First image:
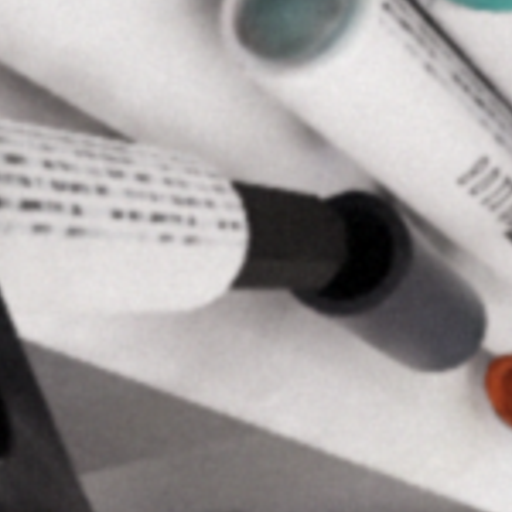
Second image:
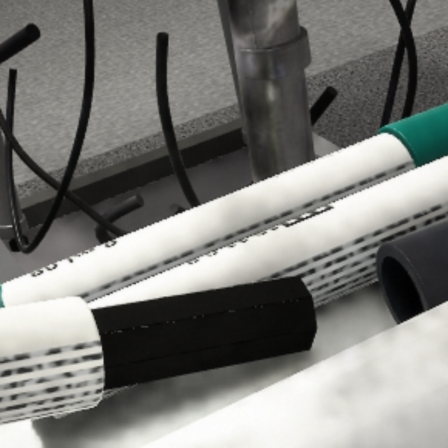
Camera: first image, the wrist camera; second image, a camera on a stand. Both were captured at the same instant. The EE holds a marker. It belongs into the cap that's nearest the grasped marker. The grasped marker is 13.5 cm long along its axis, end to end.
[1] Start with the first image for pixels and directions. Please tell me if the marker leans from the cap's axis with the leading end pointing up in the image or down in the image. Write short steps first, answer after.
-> Leading end at (298, 241)
50 mm back along its center line: (123, 225)
If it were straight, that would be at (119, 104)
The difference has a component of 109.4 px down in the image
At about 8.33 px/mm, that's 109.4 / 8.33 = 13.1 mm
Its rear end leans asin(13.1 / 50) = 15° that way, so its leading end points up in the image
So: Up

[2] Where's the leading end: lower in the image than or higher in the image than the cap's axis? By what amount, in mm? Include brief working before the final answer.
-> Leading end at (298, 241), cap at (342, 251)
Gap along the axis ≈ 20.5 mm
Pushed straight in, it lands at (352, 283)
Its miss has a component of 33.0 px down in the image
Scale that way ≈ 6.48 px/mm
Offset = 33.0 / 6.48 = 5.1 mm
So: 5.1 mm lower

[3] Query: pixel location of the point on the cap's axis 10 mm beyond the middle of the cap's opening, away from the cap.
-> (317, 231)

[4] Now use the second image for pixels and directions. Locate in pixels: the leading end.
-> (297, 312)

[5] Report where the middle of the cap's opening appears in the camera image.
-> (404, 295)

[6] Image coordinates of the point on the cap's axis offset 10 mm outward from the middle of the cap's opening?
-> (355, 315)

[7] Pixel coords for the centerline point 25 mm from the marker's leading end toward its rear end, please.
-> (164, 337)

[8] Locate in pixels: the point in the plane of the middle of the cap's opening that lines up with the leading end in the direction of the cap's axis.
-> (400, 271)

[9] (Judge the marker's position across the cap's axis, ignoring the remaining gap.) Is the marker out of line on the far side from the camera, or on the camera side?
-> On the camera side, 2.9 mm.

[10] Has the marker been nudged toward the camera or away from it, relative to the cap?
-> Toward it

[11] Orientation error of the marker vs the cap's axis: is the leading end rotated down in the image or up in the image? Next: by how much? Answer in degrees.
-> 10° down

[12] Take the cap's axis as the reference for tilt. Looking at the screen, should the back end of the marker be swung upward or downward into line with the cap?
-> downward
